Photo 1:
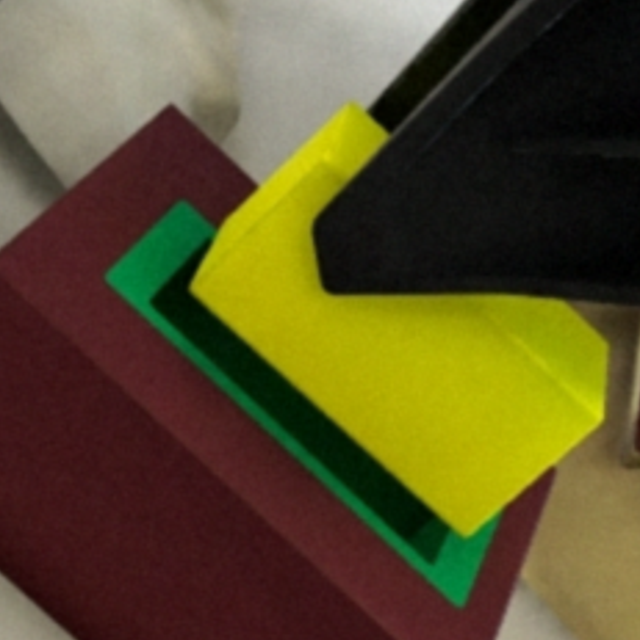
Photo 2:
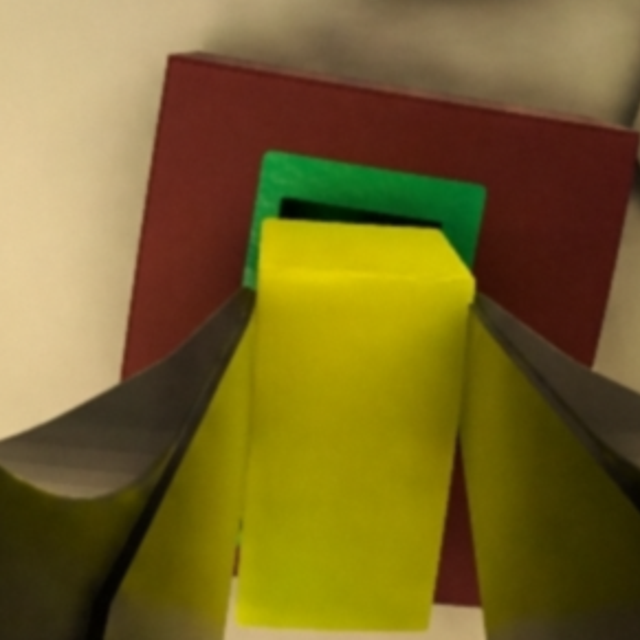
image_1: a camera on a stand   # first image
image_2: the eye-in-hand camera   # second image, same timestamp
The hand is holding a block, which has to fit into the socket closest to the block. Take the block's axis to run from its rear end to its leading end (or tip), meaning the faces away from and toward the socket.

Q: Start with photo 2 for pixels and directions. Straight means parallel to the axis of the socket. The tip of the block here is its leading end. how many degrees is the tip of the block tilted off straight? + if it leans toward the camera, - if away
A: +1.8°

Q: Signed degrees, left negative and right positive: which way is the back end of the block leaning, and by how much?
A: +2.9°

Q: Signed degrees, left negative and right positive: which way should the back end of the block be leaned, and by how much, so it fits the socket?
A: -2.9°

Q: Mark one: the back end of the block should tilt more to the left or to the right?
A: left

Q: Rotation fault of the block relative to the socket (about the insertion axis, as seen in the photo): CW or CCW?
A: CCW
